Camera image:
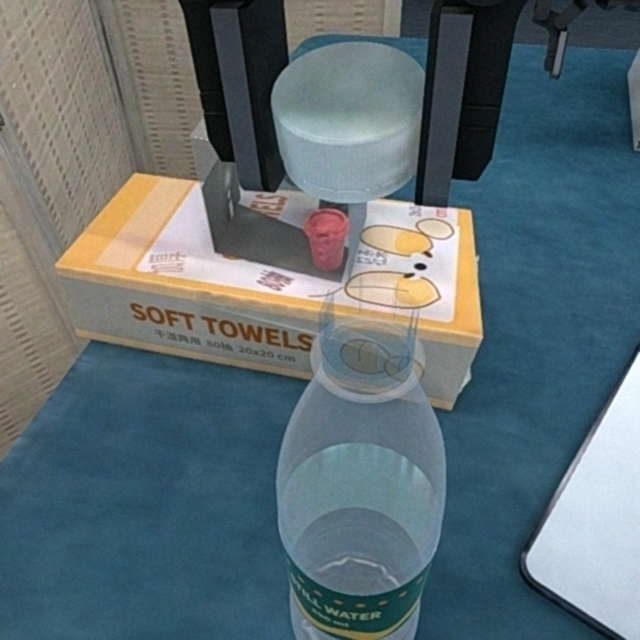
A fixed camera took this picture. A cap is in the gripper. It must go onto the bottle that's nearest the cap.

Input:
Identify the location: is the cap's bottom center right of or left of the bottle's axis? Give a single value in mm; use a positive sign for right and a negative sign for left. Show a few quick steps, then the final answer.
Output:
Bottom at (352, 152), bottle at (369, 308)
Gap along the axis ≈ 37.8 mm
Pushed straight on, it lands at (350, 282)
Its miss has a component of 19.8 px left
Scale that way ≈ 3.88 px/mm
Offset = 19.8 / 3.88 = 5.1 mm
Answer: -5.1
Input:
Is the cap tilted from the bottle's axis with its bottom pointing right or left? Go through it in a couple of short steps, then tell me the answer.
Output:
Bottom at (352, 152)
10 mm back along its center line: (350, 114)
If it were straight, that would be at (353, 108)
The difference has a component of 2.6 px left
At about 4.86 px/mm, that's 2.6 / 4.86 = 0.5 mm
Its rear end leans asin(0.5 / 10) = 3° that way, so its bottom points right
Answer: Right
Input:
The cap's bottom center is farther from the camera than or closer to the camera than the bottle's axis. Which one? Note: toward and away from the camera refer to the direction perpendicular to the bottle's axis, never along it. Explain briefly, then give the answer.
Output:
Bottom at (352, 152), bottle at (369, 308)
Gap along the axis ≈ 37.8 mm
Pushed straight on, it lands at (350, 282)
Its miss has a component of 25.2 px farther from the camera
Scale that way ≈ 2.59 px/mm
Offset = 25.2 / 2.59 = 9.7 mm
Answer: Farther
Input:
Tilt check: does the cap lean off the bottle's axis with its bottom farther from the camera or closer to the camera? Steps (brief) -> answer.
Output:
If it were straight, the cap would be seen about 62° from end-on
It's seen about 48° from end-on
Its rear end leans 62 - 48 = 14° closer to the camera, so its bottom points farther from the camera
Answer: Farther
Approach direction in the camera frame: [0.02, 0.71, 0.70]
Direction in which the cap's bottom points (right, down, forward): [0.09, 0.52, 0.85]
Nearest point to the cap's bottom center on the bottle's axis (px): (375, 175)
